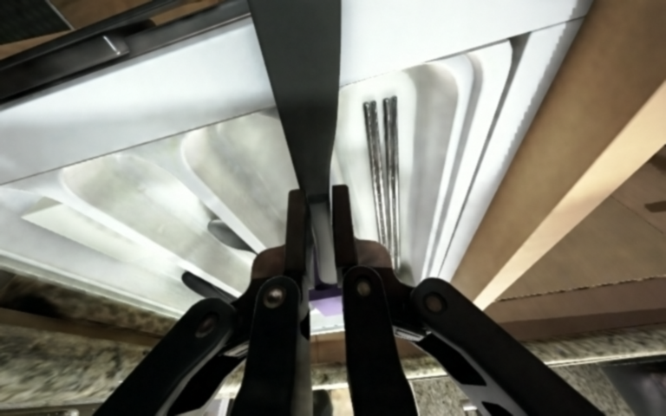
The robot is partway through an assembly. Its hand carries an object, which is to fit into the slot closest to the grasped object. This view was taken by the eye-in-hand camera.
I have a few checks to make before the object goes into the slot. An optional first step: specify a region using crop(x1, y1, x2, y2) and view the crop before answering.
crop(280, 230, 380, 330)
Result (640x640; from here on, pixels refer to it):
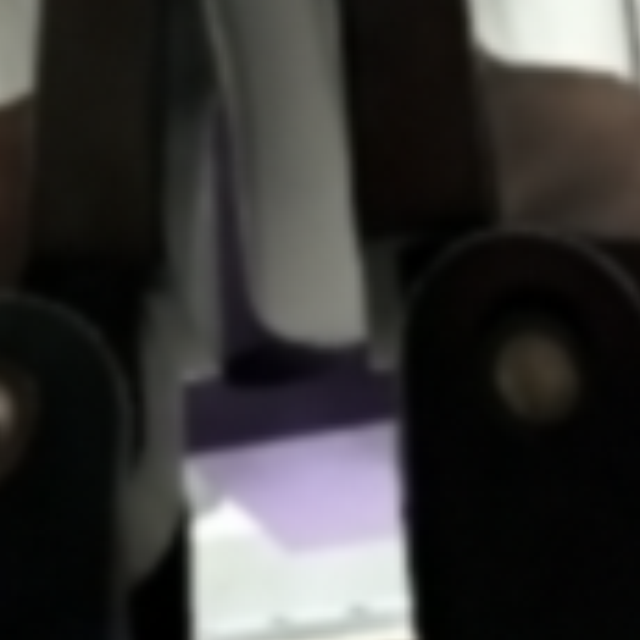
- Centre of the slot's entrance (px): (289, 360)
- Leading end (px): (337, 332)
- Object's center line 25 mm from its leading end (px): (326, 264)
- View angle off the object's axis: 18 degrees
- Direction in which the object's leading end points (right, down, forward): [0.05, 0.61, 0.79]
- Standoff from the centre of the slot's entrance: 9 mm
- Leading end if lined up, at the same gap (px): (270, 337)
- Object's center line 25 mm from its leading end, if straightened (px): (287, 258)
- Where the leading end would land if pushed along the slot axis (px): (353, 356)
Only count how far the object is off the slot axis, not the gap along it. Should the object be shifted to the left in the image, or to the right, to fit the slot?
It should be shifted to the left.
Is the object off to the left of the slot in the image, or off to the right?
It's off to the right.
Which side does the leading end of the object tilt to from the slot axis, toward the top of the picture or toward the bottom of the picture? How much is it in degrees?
3 degrees up
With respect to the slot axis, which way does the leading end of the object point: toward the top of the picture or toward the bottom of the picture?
Up
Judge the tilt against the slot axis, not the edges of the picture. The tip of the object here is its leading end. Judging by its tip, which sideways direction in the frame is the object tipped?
Left
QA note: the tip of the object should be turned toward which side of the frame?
Right
